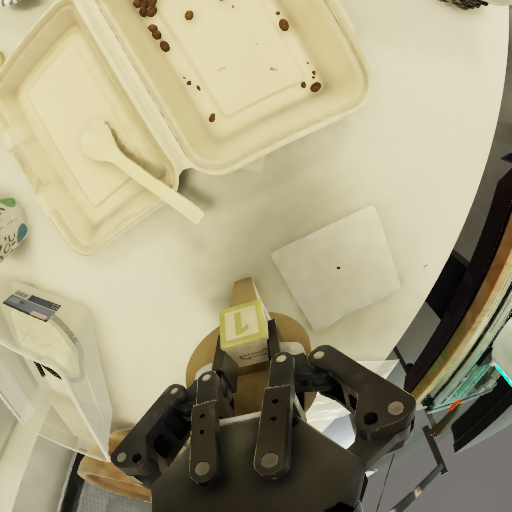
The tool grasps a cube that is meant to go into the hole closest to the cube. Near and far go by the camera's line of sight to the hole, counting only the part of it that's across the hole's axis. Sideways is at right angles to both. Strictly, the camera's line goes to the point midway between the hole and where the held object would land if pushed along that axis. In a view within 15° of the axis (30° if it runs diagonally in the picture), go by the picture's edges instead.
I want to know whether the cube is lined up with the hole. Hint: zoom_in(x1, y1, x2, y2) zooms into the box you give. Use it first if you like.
zoom_in(200, 290, 330, 420)
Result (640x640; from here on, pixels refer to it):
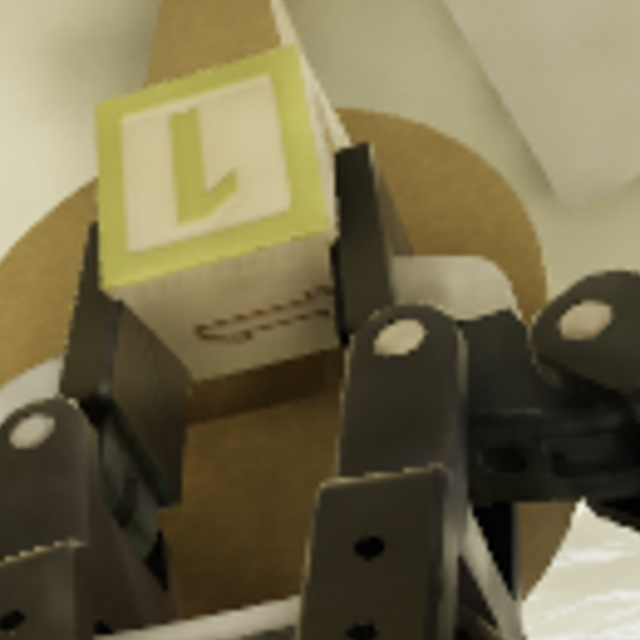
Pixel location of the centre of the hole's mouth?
(217, 332)
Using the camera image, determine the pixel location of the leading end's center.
(280, 269)
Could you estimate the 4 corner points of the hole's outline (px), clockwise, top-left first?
(123, 278), (310, 229), (326, 393), (116, 441)
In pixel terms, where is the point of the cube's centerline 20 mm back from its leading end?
(233, 198)
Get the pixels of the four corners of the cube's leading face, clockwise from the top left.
(177, 211), (360, 158), (397, 332), (193, 385)
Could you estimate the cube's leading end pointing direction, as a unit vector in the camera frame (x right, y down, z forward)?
[0.31, 0.72, 0.62]
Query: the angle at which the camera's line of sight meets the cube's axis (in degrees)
34
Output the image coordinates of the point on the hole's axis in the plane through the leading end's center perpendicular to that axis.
(195, 297)
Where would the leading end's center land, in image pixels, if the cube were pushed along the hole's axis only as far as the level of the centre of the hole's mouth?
(299, 305)
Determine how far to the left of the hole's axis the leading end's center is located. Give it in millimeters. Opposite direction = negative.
-12.7
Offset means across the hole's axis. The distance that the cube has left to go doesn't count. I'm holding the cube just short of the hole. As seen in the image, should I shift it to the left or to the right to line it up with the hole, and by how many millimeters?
To the left, 12.7 mm
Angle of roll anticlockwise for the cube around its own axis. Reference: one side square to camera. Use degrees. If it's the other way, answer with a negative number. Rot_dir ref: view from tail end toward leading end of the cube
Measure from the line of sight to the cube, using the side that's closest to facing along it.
-21
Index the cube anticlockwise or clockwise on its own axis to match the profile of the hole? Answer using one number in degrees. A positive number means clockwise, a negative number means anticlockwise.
0
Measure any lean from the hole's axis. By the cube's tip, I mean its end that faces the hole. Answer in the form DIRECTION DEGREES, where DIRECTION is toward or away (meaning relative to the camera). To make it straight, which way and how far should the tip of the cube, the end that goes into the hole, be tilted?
toward 11
